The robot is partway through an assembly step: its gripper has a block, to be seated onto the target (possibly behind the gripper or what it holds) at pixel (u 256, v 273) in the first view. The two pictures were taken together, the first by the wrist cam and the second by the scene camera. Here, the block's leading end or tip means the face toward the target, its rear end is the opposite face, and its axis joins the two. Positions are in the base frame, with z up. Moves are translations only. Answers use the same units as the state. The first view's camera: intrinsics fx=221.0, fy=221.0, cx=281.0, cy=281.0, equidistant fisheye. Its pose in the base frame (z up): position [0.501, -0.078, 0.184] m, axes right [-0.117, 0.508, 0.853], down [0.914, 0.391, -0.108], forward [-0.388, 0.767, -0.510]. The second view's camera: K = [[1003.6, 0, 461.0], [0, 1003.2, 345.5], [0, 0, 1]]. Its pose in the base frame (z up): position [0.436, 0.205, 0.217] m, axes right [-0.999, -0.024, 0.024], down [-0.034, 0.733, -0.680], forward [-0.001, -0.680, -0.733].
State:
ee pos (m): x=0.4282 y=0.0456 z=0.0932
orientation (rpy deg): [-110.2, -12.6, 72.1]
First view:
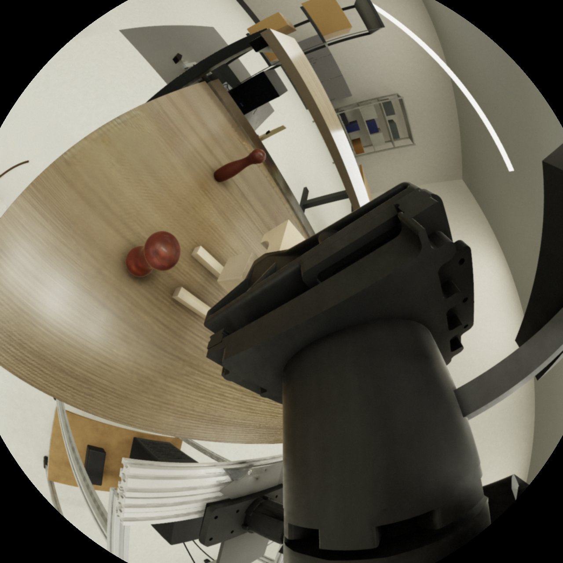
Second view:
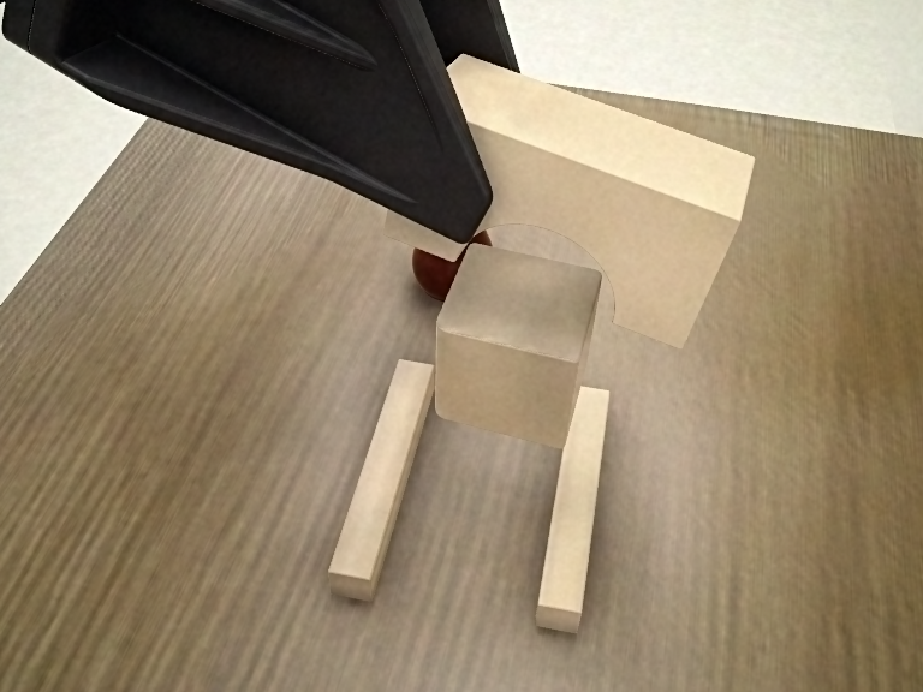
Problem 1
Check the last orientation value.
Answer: [-110.2, -12.6, 72.1]
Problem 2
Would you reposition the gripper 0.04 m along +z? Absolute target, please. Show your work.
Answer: Now at x=0.4282 y=0.0456 z=0.0932
Move by x=0.0000 y=0.0000 z=0.0400
x: 0.4282 + 0.0000 = 0.4282
y: 0.0456 + 0.0000 = 0.0456
z: 0.0932 + 0.0400 = 0.1332
Answer: x=0.4282 y=0.0456 z=0.1332
